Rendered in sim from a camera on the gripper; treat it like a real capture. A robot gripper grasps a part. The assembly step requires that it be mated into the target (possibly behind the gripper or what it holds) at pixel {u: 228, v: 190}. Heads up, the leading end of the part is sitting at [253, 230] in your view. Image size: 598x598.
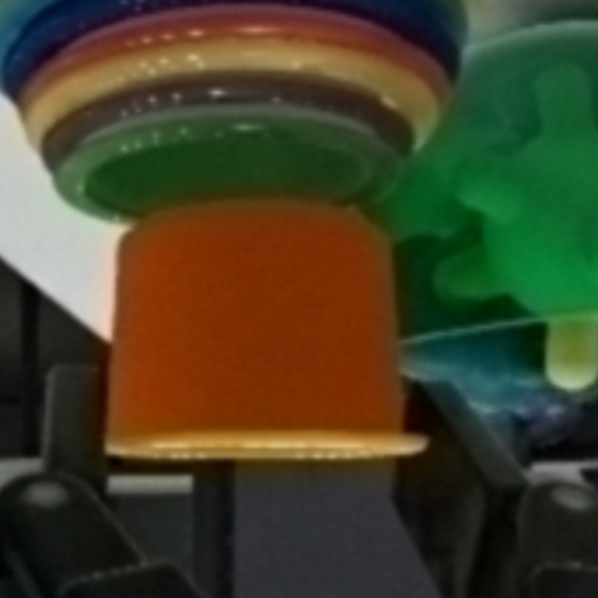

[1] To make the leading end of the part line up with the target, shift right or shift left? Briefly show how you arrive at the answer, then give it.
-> Leading end at [253, 230], target at [228, 190]
Gap along the axis ≈ 7.1 mm
Pushed straight in, it lands at [251, 186]
Its miss has a component of 23.8 px right
Scale that way ≈ 6.39 px/mm
Offset = 23.8 / 6.39 = 3.7 mm
Answer: Left
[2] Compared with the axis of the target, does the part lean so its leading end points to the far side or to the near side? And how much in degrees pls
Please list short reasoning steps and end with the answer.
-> If it were straight, the part would be seen about 75° from end-on
It's seen about 77° from end-on
Its rear end leans 77 - 75 = 2° to the far side, so its leading end points to the near side
Answer: Near side, 2°
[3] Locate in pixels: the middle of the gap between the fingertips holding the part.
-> [246, 421]
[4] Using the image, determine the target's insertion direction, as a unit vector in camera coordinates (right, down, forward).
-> [0.01, -0.98, 0.21]
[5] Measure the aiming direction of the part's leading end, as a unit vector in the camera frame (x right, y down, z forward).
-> [0.02, -0.98, 0.18]
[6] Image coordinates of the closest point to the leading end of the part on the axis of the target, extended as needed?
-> [229, 234]
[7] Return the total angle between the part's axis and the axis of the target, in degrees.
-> 2°
